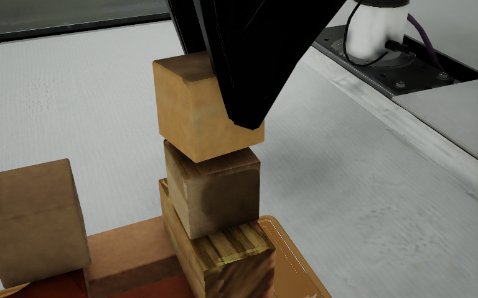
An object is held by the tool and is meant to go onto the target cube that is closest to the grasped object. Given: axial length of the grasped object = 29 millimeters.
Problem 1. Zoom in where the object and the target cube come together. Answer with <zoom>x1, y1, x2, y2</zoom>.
<zoom>110, 20, 320, 230</zoom>
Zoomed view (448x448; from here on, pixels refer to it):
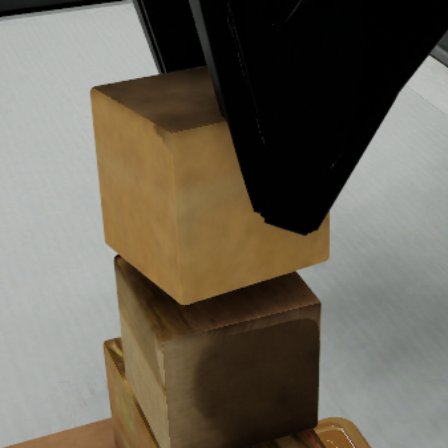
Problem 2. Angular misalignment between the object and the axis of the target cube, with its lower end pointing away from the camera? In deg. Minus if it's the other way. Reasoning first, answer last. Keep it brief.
If it were straight, the object would be seen about 58° from end-on
It's seen about 65° from end-on
Its rear end leans 65 - 58 = 7° further from the camera, so its lower end points nearer to the camera
So: -7
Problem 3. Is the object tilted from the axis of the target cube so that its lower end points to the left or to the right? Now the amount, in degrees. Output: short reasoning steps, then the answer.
Lower end at (215, 253)
20 mm back along its center line: (209, 144)
If it were straight, that would be at (210, 149)
The difference has a component of 0.2 px to the left
At about 6.11 px/mm, that's 0.2 / 6.11 = 0.0 mm
Its rear end leans asin(0.0 / 20) = 0° that way
So: 0 degrees
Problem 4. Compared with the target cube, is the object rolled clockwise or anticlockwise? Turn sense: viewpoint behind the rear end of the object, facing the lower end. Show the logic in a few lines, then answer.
Across its lower end, its midline runs from (140, 274) to (284, 233)
Matched to the target cube, that would run from (134, 269) to (291, 238)
So it's rolled about 10° anticlockwise
So: anticlockwise
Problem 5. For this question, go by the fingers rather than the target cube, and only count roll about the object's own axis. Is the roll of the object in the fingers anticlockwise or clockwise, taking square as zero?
anticlockwise
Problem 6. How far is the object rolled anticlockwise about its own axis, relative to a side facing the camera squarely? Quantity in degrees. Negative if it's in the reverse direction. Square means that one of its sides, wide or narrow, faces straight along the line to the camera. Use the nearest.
29
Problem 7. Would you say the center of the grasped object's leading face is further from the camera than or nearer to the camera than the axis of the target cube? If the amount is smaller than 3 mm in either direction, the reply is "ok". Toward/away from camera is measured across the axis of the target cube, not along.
ok
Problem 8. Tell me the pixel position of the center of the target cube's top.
(213, 276)
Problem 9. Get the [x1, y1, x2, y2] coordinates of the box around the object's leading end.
[103, 207, 332, 308]
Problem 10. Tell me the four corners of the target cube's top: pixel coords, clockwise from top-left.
(110, 253), (259, 220), (324, 300), (160, 342)
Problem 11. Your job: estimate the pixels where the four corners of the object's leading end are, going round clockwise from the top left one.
(103, 245), (242, 207), (332, 262), (182, 308)
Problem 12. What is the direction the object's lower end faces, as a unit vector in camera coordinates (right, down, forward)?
[0.02, 0.89, 0.45]
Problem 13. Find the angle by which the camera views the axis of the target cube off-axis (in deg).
57
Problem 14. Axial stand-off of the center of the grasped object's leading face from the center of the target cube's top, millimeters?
4.7 mm
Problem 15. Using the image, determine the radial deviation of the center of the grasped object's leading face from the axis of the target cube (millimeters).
0.4
